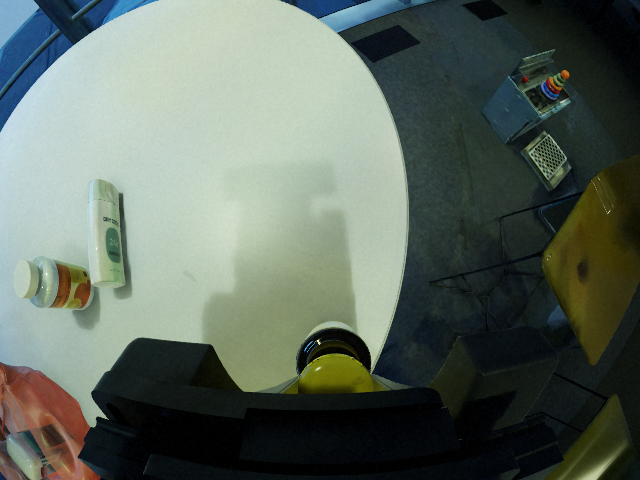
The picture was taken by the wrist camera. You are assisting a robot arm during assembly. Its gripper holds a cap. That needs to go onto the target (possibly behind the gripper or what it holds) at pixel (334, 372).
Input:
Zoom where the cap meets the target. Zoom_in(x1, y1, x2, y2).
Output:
zoom_in(270, 300, 420, 450)
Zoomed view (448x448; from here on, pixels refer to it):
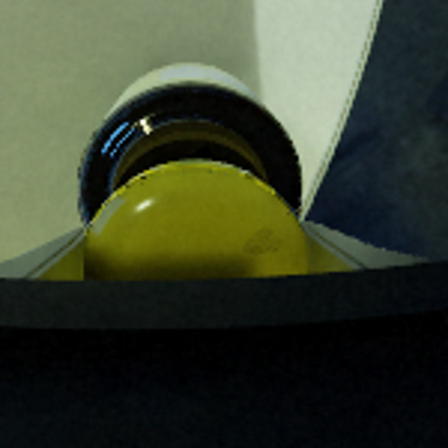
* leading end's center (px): (194, 264)
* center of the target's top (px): (191, 217)
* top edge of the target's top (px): (191, 137)
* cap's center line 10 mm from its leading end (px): (195, 276)
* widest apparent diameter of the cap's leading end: 217 px
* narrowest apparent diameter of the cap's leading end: 202 px
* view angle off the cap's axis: 12.7°
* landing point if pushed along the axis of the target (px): (194, 252)
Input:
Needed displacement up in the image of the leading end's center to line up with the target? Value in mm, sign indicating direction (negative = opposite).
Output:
+7
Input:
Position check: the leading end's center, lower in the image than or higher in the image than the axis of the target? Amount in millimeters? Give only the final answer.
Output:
lower, 7 mm
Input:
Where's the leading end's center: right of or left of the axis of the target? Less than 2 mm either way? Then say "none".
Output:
none
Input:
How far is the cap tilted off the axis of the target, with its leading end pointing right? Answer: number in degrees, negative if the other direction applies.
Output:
+0.5
